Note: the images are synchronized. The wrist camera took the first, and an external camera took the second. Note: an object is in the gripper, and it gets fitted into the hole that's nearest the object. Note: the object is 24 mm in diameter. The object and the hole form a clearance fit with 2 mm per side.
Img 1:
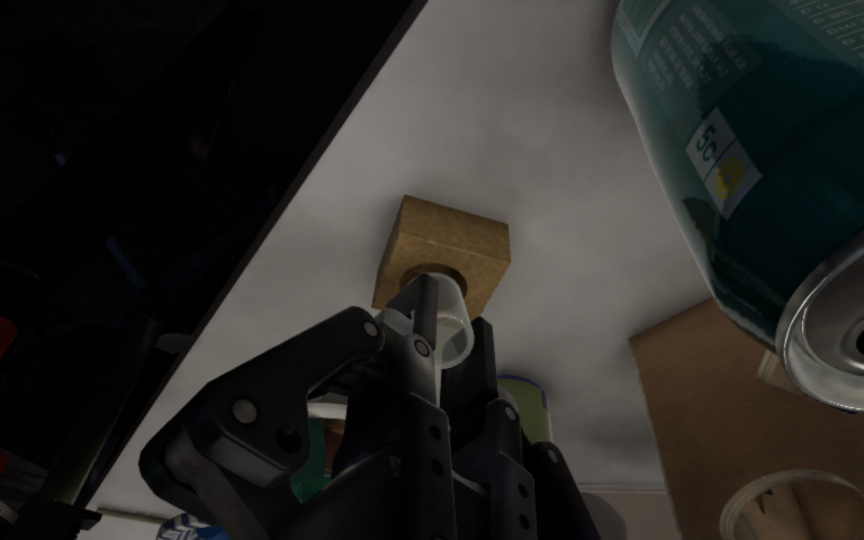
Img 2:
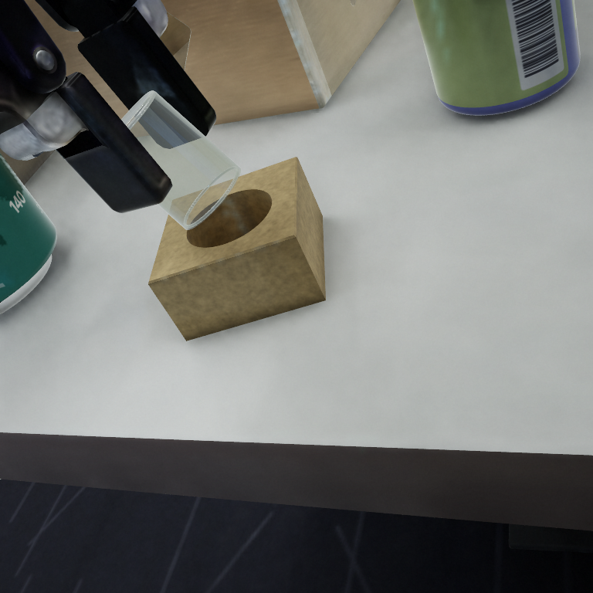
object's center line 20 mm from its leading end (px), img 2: [159, 150]
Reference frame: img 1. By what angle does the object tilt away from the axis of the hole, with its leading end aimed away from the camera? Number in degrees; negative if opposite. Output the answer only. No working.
21
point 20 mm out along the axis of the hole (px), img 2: [198, 160]
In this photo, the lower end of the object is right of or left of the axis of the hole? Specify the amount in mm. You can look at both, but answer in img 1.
0 mm
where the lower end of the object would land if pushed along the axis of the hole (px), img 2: [224, 219]
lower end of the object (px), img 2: [212, 197]
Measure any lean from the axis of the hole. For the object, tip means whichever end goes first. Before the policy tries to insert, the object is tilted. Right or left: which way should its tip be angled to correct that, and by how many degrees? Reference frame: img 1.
Right, 8 degrees
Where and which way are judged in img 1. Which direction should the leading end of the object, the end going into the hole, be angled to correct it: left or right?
right
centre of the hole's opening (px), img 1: [433, 287]
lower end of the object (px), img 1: [431, 299]
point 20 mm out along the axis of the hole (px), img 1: [430, 325]
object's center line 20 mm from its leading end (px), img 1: [437, 325]
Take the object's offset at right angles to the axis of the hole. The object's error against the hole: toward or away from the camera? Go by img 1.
Toward
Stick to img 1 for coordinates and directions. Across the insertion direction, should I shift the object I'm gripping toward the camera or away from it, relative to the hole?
I should shift it away from the camera.
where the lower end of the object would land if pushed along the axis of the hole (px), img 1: [432, 285]
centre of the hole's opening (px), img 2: [228, 217]
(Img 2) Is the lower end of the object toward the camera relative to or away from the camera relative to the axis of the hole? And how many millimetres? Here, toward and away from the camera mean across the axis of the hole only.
0 mm
